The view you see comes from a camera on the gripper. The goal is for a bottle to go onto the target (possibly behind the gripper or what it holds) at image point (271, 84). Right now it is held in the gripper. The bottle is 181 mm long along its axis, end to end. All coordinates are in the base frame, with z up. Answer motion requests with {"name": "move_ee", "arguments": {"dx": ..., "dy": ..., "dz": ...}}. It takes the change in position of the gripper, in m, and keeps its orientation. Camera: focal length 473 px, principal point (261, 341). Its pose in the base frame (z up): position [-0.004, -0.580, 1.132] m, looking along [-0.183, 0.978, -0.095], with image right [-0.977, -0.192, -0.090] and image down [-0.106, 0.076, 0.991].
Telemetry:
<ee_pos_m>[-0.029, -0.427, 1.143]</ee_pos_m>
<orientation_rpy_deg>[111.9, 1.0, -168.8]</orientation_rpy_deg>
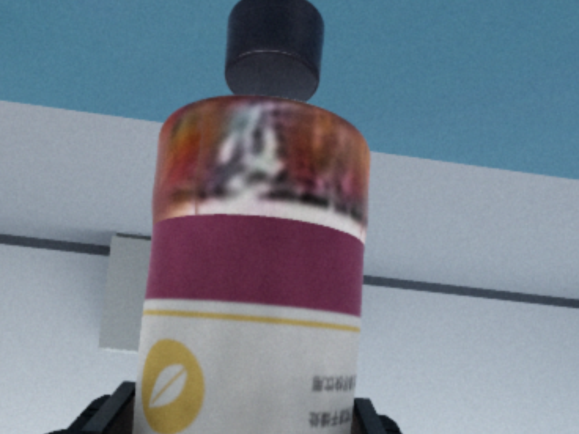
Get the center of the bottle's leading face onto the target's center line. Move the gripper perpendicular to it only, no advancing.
{"name": "move_ee", "arguments": {"dx": -0.001, "dy": 0.004, "dz": 0.000}}

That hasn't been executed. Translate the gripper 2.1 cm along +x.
{"name": "move_ee", "arguments": {"dx": 0.021, "dy": 0.000, "dz": 0.000}}
